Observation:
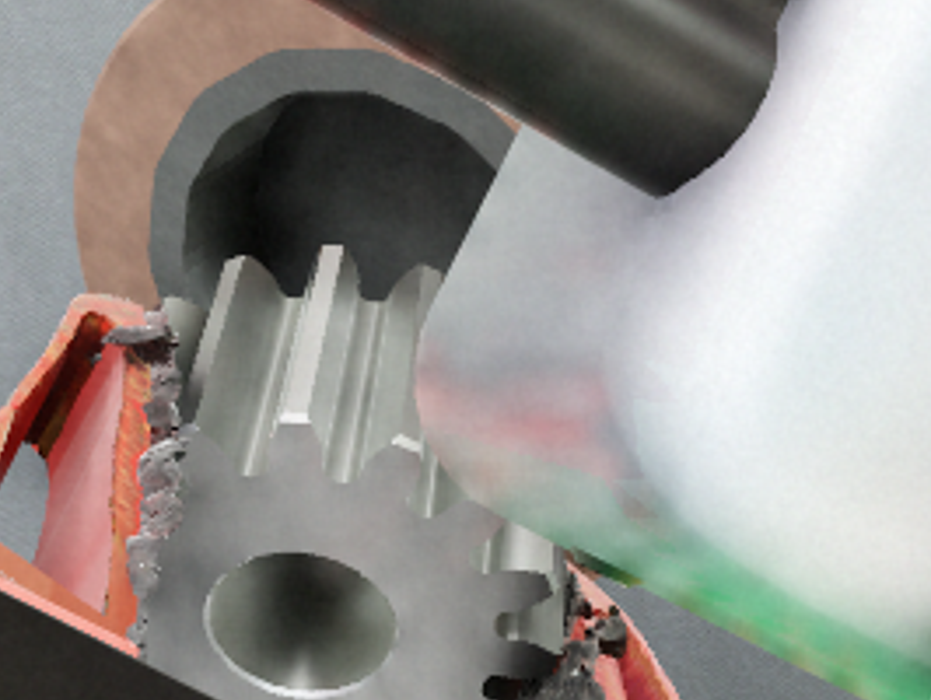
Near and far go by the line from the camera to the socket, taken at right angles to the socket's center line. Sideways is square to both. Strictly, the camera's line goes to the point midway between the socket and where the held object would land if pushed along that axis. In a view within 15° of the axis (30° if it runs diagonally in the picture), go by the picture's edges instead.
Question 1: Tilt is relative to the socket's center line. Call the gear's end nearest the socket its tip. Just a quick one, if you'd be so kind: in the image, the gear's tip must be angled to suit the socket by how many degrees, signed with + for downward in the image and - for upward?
+20.8°

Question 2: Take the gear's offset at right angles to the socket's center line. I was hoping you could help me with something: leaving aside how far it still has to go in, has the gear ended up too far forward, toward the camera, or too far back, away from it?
forward

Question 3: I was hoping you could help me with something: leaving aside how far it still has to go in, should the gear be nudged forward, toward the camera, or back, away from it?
back

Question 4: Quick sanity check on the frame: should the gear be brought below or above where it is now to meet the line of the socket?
Above

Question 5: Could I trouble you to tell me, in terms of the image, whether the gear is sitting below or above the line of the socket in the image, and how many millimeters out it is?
Below, 8 mm

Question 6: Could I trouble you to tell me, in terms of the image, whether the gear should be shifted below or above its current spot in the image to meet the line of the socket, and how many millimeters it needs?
Above, 8 mm

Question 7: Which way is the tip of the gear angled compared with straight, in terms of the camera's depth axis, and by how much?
Away from the camera, 10.5°

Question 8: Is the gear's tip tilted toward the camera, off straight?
No.
